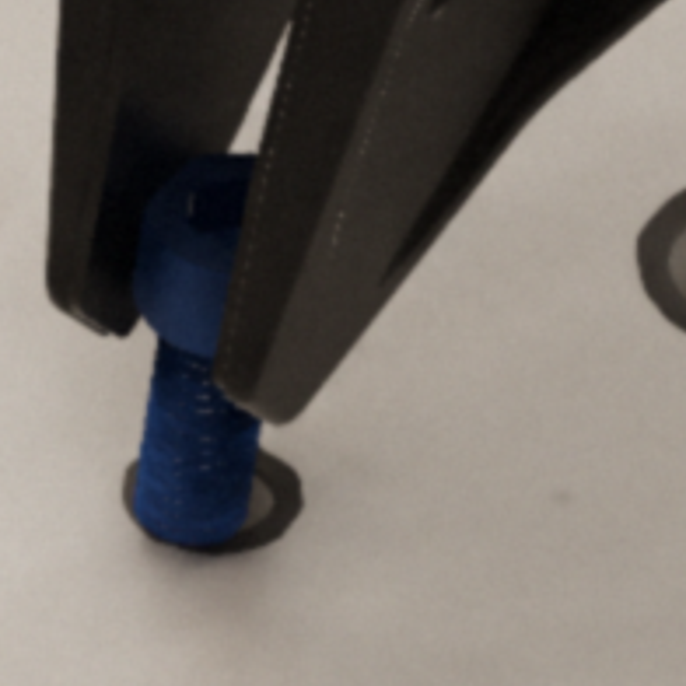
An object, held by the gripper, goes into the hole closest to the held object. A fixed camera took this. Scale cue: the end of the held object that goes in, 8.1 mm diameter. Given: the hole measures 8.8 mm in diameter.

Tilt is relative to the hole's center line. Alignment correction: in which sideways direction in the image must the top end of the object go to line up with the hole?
Left

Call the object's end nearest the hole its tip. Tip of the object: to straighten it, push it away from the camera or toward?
Toward

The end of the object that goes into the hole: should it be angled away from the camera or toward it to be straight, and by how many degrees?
Toward the camera, 3°

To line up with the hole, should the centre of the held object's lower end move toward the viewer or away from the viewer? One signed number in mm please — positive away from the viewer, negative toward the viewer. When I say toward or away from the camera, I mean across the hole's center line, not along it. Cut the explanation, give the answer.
3

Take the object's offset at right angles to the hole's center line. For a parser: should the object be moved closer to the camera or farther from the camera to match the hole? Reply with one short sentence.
It should be moved farther from the camera.

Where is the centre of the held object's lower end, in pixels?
(189, 512)

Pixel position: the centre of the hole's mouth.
(212, 494)

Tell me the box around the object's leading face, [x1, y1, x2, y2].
[131, 472, 246, 553]

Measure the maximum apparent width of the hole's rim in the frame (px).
125

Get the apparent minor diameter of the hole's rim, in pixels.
81

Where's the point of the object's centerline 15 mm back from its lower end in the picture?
(213, 359)

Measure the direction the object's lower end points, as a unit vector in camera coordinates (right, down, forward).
[-0.07, 0.69, 0.72]

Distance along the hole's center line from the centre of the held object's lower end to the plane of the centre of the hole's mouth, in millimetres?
1 mm

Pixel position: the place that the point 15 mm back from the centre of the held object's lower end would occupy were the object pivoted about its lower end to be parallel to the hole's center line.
(192, 349)

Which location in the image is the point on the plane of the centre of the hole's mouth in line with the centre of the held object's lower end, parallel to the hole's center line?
(189, 524)
